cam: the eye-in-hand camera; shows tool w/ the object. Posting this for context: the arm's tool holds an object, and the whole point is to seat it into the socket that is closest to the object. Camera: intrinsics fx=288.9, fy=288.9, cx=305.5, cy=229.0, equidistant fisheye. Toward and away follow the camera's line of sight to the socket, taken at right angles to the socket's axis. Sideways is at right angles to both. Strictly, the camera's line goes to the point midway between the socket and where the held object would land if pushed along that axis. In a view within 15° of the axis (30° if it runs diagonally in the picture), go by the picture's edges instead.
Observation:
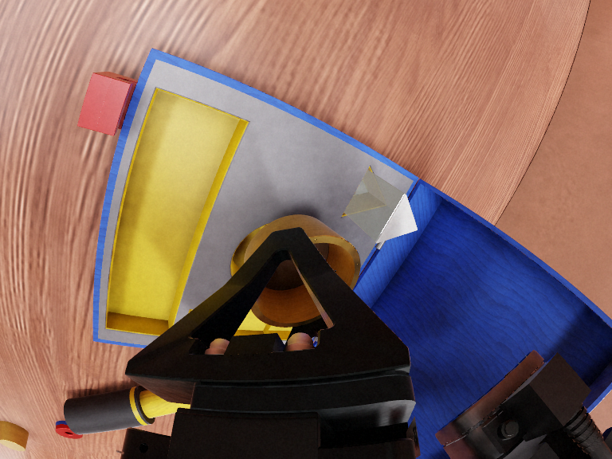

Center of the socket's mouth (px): (277, 262)
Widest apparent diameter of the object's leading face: 93 px
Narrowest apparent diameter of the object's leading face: 69 px
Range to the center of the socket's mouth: 18.0 cm
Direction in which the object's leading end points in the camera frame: [-0.38, -0.52, 0.76]
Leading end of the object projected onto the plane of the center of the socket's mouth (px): (278, 237)
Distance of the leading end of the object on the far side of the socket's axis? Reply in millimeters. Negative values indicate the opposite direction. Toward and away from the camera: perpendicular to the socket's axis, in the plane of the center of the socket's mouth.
-16.5
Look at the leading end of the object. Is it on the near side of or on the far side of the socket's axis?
Near side
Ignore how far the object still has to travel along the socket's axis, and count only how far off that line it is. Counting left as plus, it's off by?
-8.1 mm
